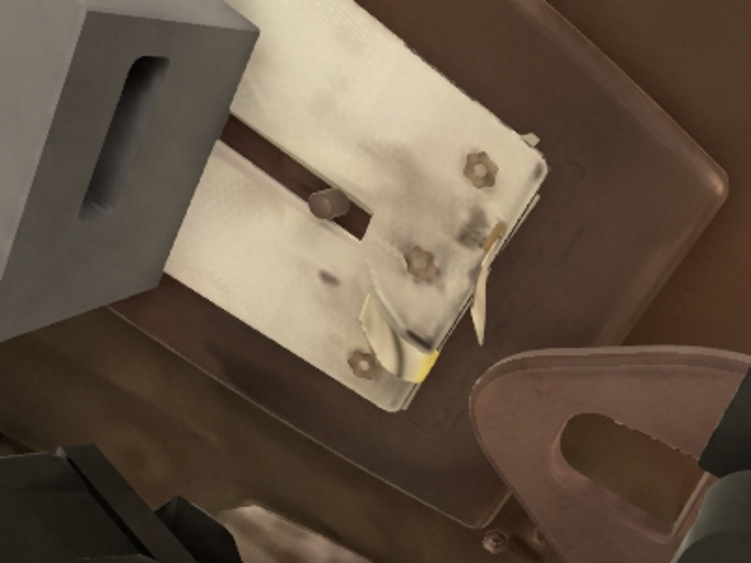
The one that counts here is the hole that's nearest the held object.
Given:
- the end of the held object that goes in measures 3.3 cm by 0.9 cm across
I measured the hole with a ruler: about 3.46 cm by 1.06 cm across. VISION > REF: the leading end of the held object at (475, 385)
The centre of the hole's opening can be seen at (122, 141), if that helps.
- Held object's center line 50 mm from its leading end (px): (684, 495)
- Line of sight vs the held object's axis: 79.8°
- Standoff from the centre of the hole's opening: 76 mm
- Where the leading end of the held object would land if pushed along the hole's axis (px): (109, 135)
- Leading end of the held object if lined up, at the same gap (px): (477, 384)
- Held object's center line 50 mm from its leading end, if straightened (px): (666, 515)

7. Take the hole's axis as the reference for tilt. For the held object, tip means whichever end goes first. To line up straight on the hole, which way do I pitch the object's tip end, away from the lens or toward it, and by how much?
Toward the lens, 8.0°

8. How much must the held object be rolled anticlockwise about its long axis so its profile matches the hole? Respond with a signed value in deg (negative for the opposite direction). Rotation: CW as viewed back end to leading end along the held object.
0.0

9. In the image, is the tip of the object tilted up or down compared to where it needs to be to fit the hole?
down

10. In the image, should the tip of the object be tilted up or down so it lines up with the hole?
up

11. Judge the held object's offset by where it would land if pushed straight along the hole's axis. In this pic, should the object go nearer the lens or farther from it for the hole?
Farther
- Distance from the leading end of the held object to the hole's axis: 5 mm
